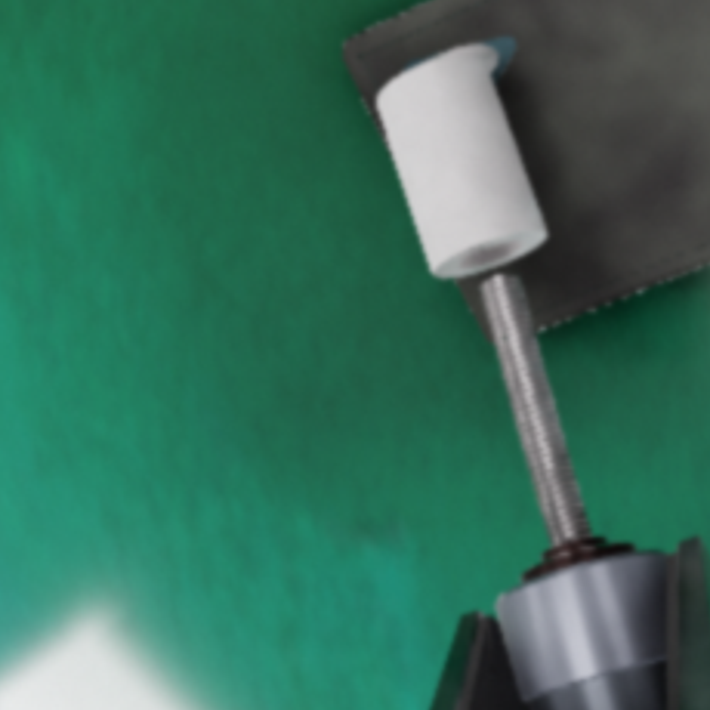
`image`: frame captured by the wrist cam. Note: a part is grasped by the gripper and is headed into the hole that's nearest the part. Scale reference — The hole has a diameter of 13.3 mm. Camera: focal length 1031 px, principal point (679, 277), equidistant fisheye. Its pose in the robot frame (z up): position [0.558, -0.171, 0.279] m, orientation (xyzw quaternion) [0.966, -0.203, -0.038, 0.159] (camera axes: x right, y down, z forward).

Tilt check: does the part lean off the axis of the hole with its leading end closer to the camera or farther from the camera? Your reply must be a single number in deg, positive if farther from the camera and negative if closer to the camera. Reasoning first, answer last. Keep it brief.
If it were straight, the part would be seen about 79° from end-on
It's seen about 65° from end-on
Its back end leans 79 - 65 = 14° closer to the camera, so its leading end points farther from the camera
Answer: 14
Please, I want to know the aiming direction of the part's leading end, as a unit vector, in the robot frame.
[0.00, 0.76, -0.65]
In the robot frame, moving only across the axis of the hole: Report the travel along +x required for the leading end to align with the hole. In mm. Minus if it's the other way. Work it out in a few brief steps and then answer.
Move right ≈ 0.0 mm, along [0.95, -0.13, -0.27]
Move farther from the camera ≈ 0.0 mm, along [-0.30, -0.41, -0.86]
x: 0.0 × 0.95 + 0.0 × -0.3 = 0.0 mm
Answer: 0.0
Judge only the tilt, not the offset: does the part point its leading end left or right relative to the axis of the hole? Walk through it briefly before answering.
Leading end at (500, 284)
50 mm back along its center line: (569, 533)
If it were straight, that would be at (592, 531)
The difference has a component of 22.0 px left
At about 5.49 px/mm, that's 22.0 / 5.49 = 4.0 mm
Its back end leans asin(4.0 / 50) = 5° that way, so its leading end points right
Answer: Right
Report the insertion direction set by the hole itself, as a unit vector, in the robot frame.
[0.00, 0.90, -0.43]
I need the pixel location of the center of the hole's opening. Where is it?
(490, 254)
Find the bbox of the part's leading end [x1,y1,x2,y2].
[480, 274, 520, 294]
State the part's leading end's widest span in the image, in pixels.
41
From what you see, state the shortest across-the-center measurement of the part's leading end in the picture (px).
18
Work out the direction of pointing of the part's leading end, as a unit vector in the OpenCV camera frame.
[-0.30, -0.87, 0.39]
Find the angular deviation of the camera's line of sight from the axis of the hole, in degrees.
77
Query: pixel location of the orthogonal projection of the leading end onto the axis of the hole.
(500, 284)
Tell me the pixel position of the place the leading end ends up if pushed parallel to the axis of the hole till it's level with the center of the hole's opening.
(490, 255)
